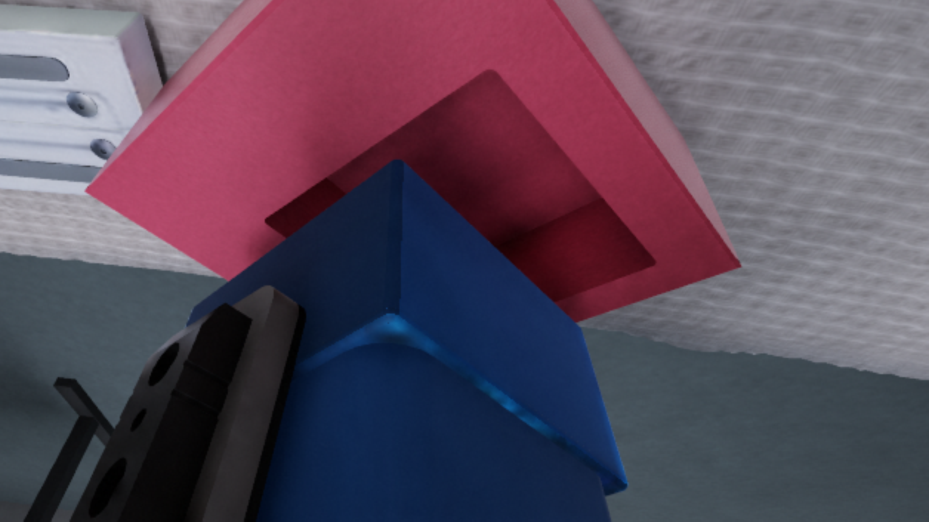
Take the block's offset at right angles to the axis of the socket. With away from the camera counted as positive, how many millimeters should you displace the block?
-8.7 mm
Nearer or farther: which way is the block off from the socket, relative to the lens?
Farther
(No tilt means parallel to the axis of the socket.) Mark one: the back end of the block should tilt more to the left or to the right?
left
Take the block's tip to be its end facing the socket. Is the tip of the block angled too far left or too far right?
Too far left
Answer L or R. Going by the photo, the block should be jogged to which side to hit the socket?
R
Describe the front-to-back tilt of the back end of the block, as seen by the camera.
Leaning toward the camera
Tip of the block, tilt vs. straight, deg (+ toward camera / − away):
-6°
